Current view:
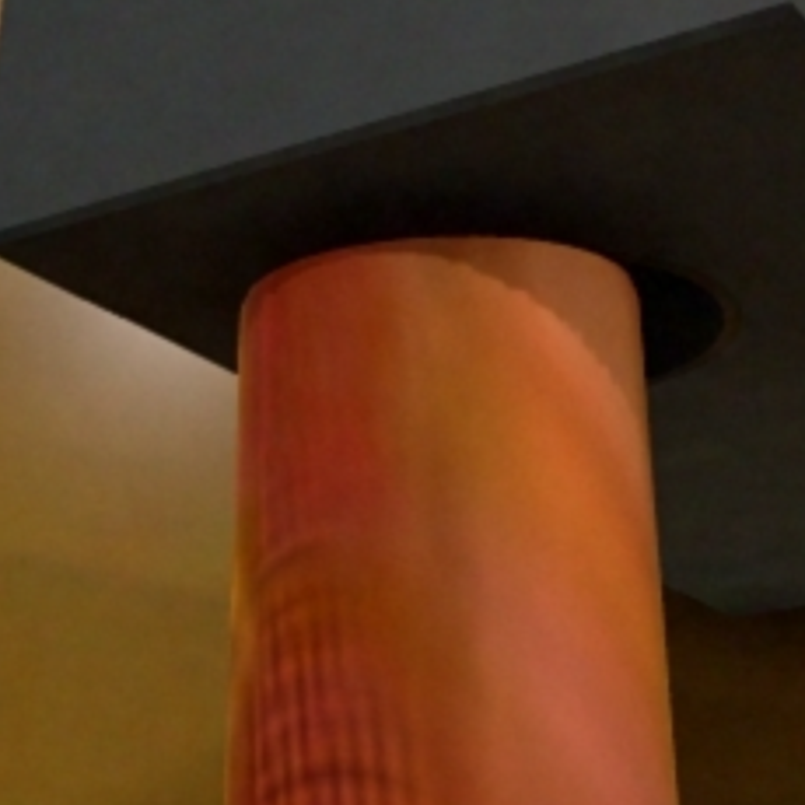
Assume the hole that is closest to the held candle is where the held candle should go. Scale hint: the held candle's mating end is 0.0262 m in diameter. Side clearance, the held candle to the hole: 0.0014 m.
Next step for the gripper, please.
Swing the held candle's back end 5 deg to the near side, pivoting on its leading end. Shift the held candle 6 mm right and 13 mm to the far side. Then guide it straight in.

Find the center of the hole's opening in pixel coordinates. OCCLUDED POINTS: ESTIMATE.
(523, 334)

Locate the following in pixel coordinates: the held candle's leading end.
(439, 298)

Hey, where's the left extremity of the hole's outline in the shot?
(322, 343)

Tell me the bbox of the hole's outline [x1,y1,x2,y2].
[324, 255, 724, 401]

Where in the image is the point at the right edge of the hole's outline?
(724, 326)

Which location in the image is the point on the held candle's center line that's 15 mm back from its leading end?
(447, 539)

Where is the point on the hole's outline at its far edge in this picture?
(523, 401)

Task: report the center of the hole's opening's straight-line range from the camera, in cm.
13.8 cm

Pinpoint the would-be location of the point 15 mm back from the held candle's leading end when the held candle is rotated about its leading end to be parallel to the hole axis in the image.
(444, 534)

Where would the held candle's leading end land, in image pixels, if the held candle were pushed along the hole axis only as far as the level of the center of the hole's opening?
(438, 270)

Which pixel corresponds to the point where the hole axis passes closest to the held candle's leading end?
(525, 360)
